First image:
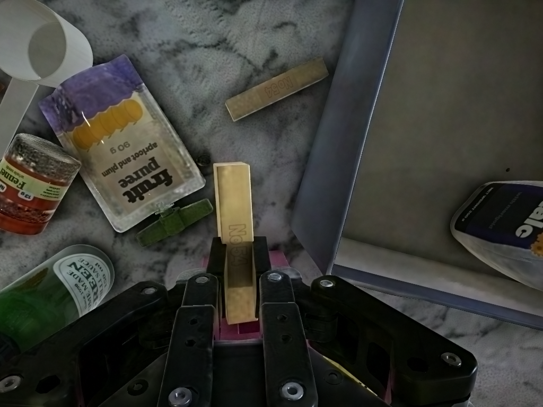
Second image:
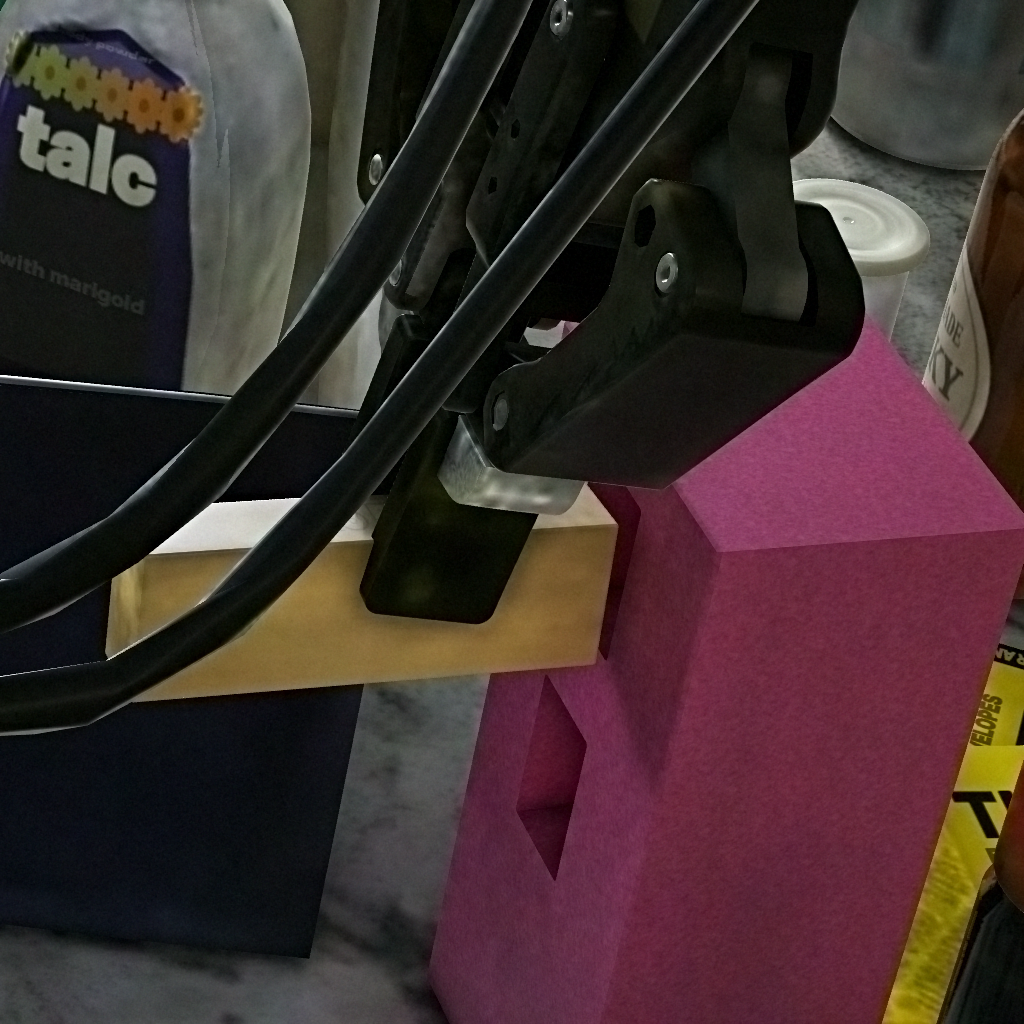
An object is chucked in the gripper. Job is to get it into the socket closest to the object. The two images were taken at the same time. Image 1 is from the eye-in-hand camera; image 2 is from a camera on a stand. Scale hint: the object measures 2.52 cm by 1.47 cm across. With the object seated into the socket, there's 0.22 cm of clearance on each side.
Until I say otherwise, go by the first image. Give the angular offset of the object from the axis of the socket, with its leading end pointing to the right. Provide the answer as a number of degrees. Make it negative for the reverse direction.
-1
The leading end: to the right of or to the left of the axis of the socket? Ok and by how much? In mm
8.1 mm left
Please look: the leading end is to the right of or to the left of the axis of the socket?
Left
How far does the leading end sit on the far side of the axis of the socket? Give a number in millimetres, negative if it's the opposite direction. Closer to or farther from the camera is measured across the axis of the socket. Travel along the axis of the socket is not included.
-2.5
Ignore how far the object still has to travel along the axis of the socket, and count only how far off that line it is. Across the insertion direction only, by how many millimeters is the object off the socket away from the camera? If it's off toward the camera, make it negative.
-2.5 mm
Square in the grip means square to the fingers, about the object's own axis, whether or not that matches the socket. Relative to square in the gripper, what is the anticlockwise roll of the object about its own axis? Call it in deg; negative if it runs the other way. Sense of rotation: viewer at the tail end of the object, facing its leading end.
8
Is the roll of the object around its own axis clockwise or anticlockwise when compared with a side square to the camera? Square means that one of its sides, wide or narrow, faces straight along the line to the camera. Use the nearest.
Anticlockwise
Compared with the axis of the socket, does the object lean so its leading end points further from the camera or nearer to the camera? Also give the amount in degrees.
0 degrees
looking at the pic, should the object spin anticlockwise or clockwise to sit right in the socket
clockwise
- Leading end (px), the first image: (239, 311)
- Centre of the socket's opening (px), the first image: (255, 318)
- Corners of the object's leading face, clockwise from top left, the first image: (222, 303), (249, 299), (258, 320), (227, 325)
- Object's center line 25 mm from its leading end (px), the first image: (236, 264)
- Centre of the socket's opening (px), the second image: (601, 552)
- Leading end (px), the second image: (590, 572)
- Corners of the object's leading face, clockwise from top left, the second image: (584, 479), (620, 524), (596, 666), (562, 618)
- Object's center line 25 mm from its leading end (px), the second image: (441, 583)
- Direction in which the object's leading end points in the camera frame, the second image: [0.93, -0.06, 0.37]
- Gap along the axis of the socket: 5.6 mm
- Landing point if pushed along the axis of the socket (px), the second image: (623, 570)
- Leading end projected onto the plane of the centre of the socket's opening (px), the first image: (240, 321)
